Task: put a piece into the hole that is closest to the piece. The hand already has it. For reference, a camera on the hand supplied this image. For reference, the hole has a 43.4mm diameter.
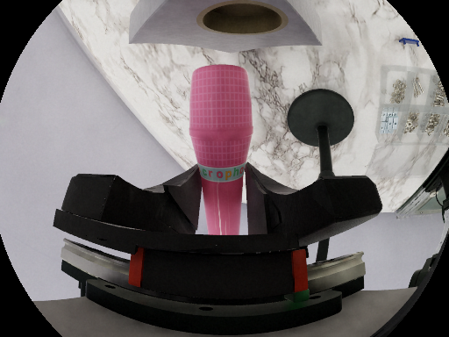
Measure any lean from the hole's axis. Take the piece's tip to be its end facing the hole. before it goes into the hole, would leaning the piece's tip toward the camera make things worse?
no
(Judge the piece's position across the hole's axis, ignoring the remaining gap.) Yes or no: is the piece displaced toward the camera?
No
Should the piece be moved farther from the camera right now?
No
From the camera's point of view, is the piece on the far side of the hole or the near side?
The far side
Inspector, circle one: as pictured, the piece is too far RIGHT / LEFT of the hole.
Left
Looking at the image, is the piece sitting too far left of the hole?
Yes
